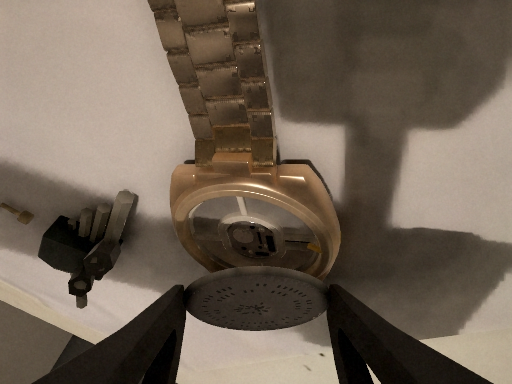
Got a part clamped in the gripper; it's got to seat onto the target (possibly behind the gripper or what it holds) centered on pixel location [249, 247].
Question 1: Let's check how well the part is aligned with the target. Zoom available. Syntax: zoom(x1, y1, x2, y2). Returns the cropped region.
zoom(30, 84, 330, 384)
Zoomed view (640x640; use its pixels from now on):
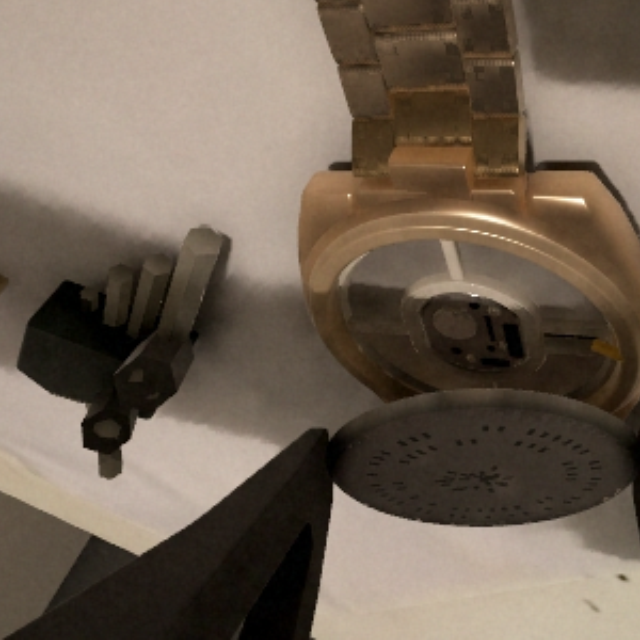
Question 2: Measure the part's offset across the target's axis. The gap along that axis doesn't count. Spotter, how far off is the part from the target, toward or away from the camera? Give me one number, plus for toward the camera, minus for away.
-22.2 mm
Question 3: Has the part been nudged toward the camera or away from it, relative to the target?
Away from it
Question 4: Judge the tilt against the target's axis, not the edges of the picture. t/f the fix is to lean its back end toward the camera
true
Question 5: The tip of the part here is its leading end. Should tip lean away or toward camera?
away
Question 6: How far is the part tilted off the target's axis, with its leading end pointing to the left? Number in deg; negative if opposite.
13.0
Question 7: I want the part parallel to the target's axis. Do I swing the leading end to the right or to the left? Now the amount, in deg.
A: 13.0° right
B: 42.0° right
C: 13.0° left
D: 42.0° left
A
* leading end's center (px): (484, 463)
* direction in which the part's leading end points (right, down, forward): [-0.01, -0.74, 0.67]
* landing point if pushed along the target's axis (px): (491, 430)
